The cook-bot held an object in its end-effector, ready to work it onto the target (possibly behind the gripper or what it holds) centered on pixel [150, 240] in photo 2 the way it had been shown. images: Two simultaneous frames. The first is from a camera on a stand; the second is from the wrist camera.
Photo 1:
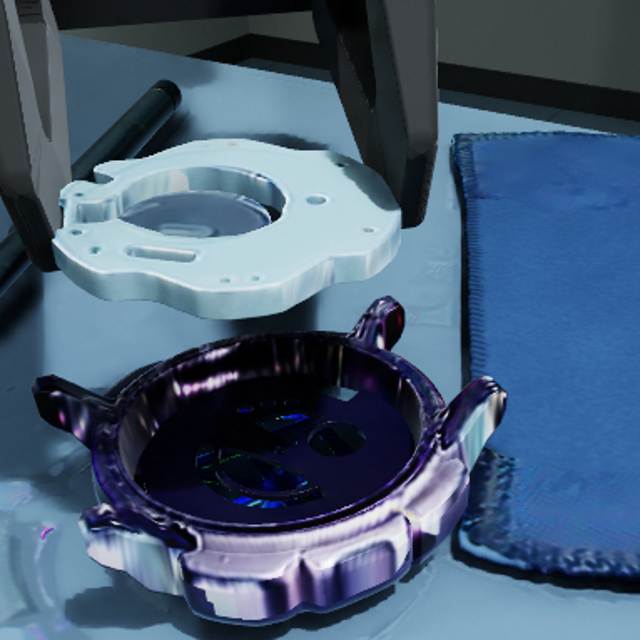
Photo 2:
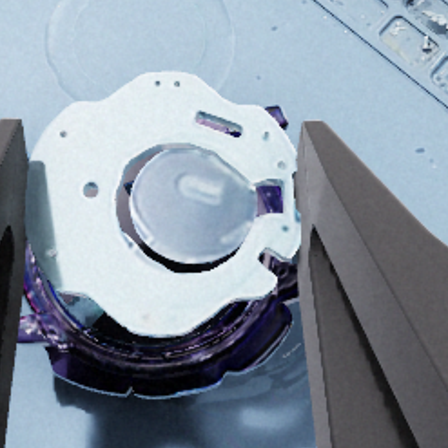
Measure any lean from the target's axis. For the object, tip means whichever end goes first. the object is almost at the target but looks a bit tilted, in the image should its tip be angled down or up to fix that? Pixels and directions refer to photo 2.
its tip should be angled up.

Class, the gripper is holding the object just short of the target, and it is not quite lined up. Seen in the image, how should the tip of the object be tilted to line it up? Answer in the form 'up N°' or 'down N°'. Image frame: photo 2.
up 2°

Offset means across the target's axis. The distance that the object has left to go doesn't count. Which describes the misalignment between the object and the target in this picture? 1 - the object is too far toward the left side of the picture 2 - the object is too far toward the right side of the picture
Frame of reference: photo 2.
2

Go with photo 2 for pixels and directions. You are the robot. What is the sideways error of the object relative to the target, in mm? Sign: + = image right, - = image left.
+2.7 mm

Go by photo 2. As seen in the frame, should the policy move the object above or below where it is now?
Above

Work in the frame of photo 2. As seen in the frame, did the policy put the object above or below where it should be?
Below

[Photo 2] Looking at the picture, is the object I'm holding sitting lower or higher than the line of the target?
lower
